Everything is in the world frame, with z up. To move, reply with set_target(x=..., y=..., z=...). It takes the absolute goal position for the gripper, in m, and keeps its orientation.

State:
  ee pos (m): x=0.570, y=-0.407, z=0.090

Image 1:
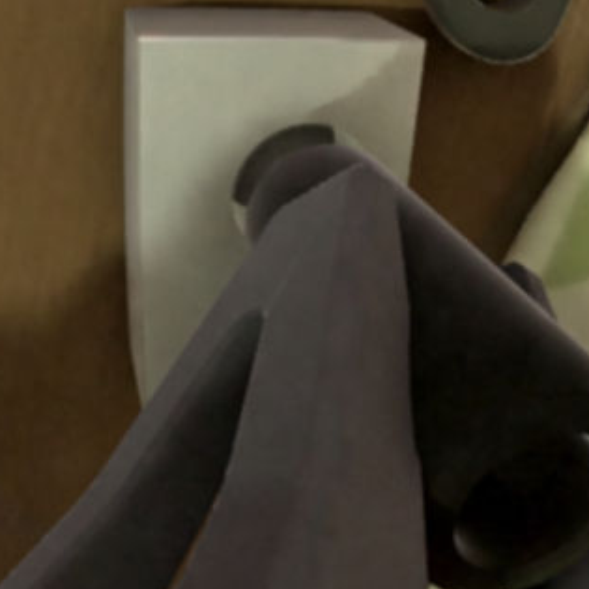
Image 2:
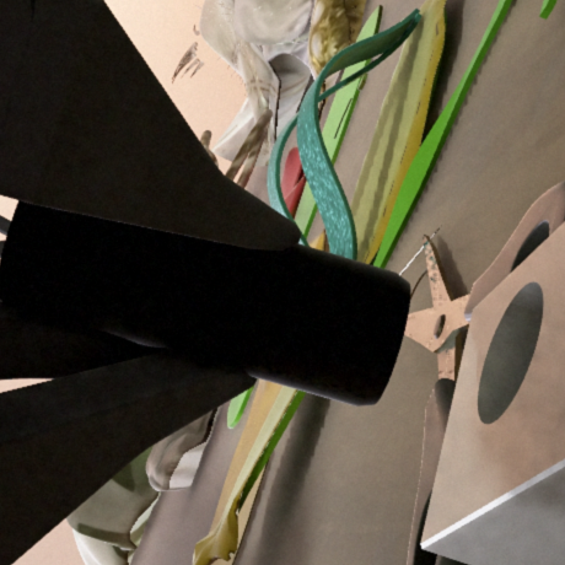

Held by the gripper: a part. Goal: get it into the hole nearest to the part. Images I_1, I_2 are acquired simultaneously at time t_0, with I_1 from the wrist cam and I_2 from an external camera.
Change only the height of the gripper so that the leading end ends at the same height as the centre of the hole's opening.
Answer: set_target(x=0.570, y=-0.407, z=0.074)
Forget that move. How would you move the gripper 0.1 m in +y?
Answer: set_target(x=0.570, y=-0.307, z=0.090)
